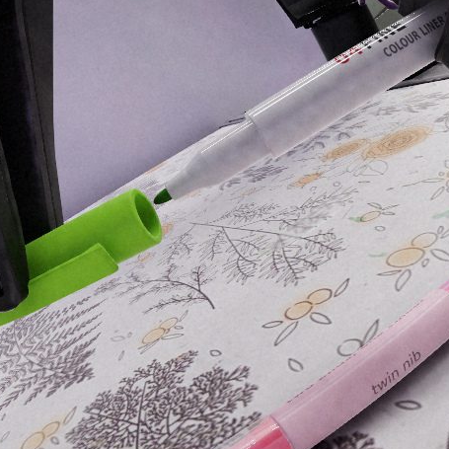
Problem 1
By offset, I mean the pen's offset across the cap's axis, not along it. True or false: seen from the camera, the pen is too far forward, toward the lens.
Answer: False
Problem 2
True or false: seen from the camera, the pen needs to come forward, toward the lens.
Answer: True
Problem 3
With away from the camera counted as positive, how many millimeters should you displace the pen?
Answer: -5.1 mm
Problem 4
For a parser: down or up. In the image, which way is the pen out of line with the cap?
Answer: up
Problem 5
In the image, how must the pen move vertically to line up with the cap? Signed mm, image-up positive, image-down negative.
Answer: -1.5 mm
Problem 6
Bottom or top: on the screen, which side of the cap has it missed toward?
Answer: top
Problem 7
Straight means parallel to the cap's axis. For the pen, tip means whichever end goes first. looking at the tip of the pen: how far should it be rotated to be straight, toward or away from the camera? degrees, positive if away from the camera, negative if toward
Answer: +9°
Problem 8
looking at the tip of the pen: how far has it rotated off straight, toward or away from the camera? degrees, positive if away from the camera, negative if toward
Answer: -9°
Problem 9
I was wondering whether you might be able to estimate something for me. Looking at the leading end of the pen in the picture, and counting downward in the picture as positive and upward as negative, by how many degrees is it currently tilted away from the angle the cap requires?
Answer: +6°
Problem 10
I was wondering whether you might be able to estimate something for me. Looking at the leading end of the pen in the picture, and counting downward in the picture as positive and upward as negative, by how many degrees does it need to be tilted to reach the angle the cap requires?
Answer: -6°
